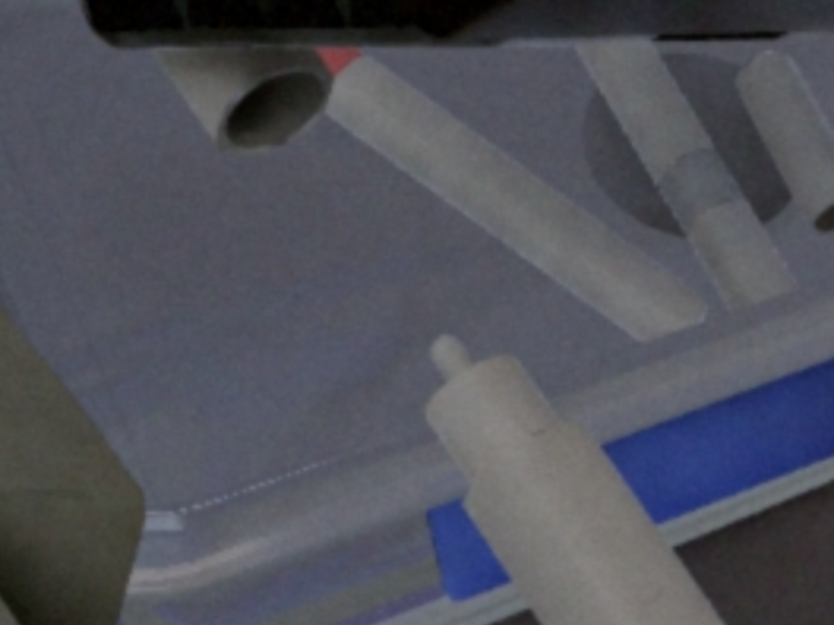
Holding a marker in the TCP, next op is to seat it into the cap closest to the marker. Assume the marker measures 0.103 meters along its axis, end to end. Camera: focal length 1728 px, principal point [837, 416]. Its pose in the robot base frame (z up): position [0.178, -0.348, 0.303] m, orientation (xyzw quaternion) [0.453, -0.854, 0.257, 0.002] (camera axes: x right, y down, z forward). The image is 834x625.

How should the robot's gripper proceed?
Move the marker 2.2 mm further from the camera. Then guide it straight in.
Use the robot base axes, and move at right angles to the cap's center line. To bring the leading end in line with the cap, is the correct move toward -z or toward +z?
-z
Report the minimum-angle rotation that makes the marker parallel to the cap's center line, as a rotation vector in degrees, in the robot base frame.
[0, 0, 1]
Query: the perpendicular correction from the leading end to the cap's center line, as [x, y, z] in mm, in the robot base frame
[0.0, -0.5, -2.1]
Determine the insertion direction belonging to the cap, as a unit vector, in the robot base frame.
[1.00, 0.00, 0.00]
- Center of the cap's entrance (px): [275, 110]
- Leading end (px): [438, 339]
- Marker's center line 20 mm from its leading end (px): [548, 501]
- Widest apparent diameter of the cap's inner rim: 109 px
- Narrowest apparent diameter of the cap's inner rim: 59 px
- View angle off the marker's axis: 66°
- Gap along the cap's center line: 31.8 mm
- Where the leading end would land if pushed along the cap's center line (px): [269, 99]
